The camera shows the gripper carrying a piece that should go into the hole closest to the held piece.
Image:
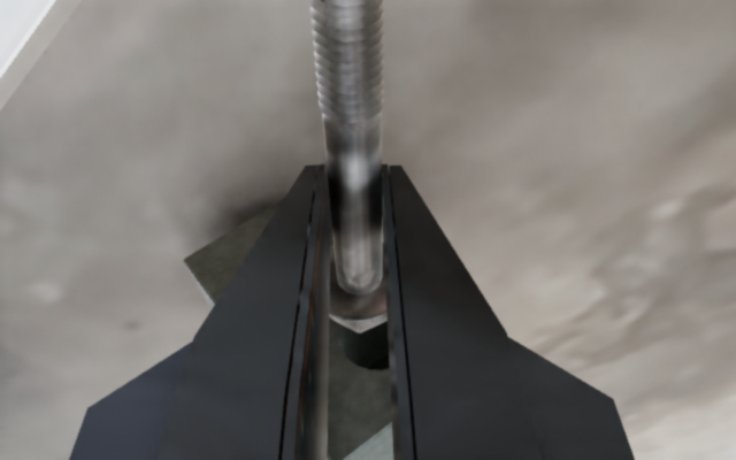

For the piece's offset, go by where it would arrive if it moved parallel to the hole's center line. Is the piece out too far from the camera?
No
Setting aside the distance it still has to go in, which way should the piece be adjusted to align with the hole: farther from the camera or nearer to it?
Farther
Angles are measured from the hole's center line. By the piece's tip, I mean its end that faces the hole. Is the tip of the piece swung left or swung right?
It's swung left.
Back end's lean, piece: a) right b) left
a
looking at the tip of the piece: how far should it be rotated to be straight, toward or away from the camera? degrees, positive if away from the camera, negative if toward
-5°
